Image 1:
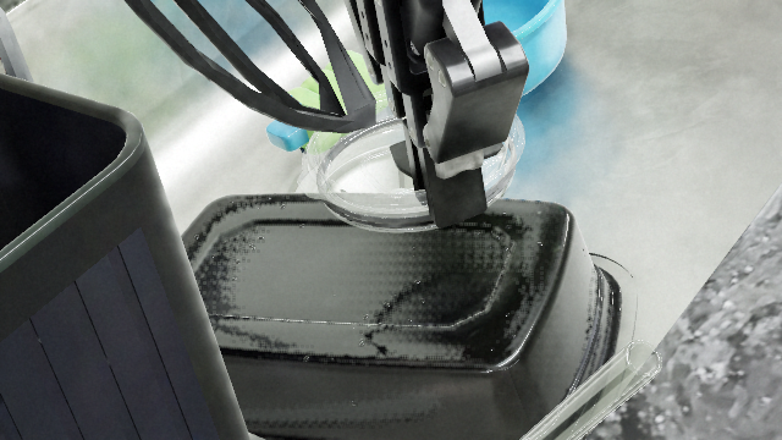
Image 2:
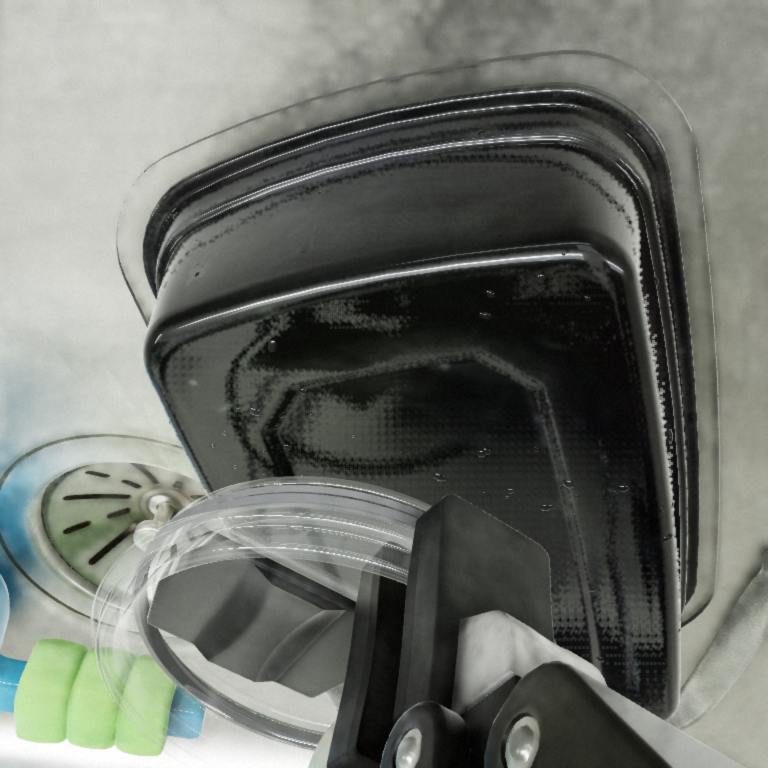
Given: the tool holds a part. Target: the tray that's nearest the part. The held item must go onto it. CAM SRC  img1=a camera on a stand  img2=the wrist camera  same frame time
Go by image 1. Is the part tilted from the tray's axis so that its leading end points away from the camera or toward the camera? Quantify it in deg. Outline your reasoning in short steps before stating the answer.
Leading end at [417, 176]
10 mm back along its center line: [414, 155]
If it were straight, that would be at [412, 156]
The difference has a component of 0.4 px away from the camera
At about 1.37 px/mm, that's 0.4 / 1.37 = 0.3 mm
Its back end leans asin(0.3 / 10) = 2° that way, so its leading end points toward the camera
Answer: Toward, 2°

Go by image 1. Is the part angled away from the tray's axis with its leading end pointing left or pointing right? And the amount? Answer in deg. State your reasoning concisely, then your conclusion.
Leading end at [417, 176]
10 mm back along its center line: [414, 155]
If it were straight, that would be at [412, 156]
The difference has a component of 1.6 px right
At about 2.48 px/mm, that's 1.6 / 2.48 = 0.6 mm
Its back end leans asin(0.6 / 10) = 3° that way, so its leading end points left
Answer: Left, 3°

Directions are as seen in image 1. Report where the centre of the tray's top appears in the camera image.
[345, 270]

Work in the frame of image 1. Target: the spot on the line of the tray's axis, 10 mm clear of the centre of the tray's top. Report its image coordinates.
[340, 251]

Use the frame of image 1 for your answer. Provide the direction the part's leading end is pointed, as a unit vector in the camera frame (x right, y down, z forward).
[0.15, 0.82, 0.56]

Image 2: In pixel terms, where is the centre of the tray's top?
[456, 572]

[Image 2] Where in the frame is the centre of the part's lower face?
[336, 620]

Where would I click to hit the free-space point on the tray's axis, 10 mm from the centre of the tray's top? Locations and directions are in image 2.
[456, 604]

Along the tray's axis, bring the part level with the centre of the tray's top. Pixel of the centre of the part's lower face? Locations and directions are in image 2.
[355, 489]

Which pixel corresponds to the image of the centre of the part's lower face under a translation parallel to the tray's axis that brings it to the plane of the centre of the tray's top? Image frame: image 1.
[435, 247]
